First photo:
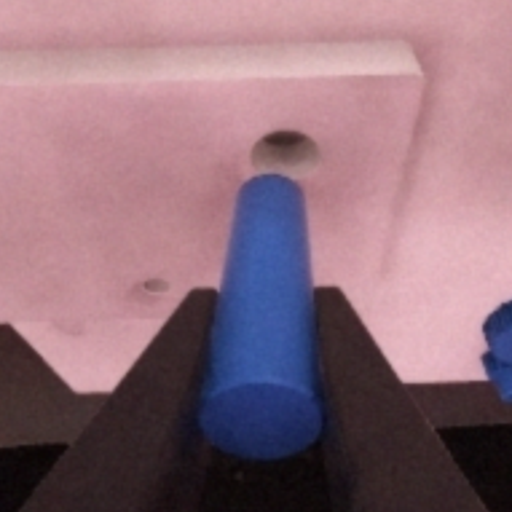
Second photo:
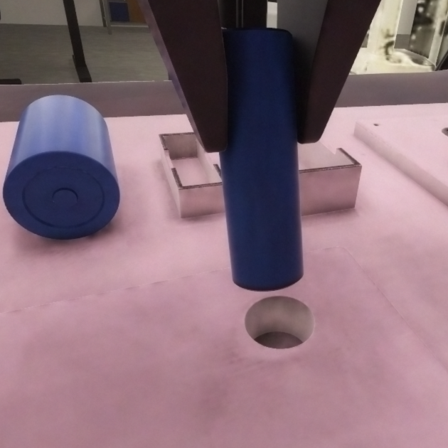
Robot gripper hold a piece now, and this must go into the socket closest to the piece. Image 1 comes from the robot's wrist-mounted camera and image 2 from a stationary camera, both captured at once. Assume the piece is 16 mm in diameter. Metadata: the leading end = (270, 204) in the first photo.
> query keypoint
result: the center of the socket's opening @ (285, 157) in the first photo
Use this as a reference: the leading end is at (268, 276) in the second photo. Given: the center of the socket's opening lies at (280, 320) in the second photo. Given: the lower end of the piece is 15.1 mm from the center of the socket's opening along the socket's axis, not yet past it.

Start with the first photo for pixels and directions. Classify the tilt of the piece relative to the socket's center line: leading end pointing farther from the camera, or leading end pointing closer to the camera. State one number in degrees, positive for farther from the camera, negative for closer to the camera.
+17

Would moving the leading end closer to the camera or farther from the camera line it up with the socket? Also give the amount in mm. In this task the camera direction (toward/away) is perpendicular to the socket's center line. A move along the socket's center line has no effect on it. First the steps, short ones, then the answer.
The first photo: leading end at (270, 204), socket at (285, 157)
The second photo: leading end at (268, 276), socket at (280, 320)
Let g be the gap along the axis, d the offset away from the first photo's camera, and s the offset to the right in the first photo
s ≈ -3.6 mm
In the first photo it looks 10.3 mm out along the axis: 0.69 g + 0.72 d + 0.02 s = 10.3
In the second photo it looks 9.4 mm out along the axis: 0.69 g - 0.67 d + 0.29 s = 9.4
Solving: g = 15.1 mm, d = -0.1 mm
Final answer: 0.1 mm farther
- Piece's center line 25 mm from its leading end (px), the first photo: (267, 281)
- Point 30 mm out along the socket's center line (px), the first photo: (288, 261)
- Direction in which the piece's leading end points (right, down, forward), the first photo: [-0.01, -0.45, 0.89]
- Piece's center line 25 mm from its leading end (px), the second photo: (259, 165)
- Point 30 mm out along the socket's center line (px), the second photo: (288, 218)
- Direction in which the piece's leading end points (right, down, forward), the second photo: [0.04, 0.95, 0.29]
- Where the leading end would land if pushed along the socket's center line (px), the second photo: (265, 323)
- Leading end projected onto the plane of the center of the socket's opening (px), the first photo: (270, 157)
